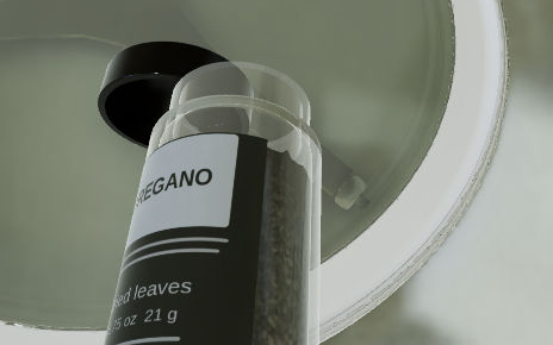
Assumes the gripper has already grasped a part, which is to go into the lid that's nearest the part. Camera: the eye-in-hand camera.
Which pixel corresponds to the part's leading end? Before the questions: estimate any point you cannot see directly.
(240, 108)
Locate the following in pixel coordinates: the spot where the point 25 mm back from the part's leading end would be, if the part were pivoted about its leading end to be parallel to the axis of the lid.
(228, 192)
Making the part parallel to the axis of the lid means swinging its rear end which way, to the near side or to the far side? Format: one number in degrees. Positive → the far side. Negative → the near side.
6
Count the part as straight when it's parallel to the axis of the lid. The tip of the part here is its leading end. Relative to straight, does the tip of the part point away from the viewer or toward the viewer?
away
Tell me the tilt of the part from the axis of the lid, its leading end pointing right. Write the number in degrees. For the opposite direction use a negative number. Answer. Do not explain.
-1
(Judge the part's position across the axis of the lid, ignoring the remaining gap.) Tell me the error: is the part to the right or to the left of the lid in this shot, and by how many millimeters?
To the right, 17.9 millimeters
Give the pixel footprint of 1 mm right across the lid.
3.5
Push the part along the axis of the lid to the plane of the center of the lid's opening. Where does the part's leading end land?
(241, 101)
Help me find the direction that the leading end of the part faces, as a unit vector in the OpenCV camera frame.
[0.08, -0.78, 0.63]
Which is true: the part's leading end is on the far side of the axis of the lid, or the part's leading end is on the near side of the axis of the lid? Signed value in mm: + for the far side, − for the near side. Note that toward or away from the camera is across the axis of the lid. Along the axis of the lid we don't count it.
-15.9
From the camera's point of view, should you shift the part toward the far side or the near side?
The far side
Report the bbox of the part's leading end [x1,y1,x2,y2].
[171, 61, 310, 148]
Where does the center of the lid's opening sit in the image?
(173, 119)
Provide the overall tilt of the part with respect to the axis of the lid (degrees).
6
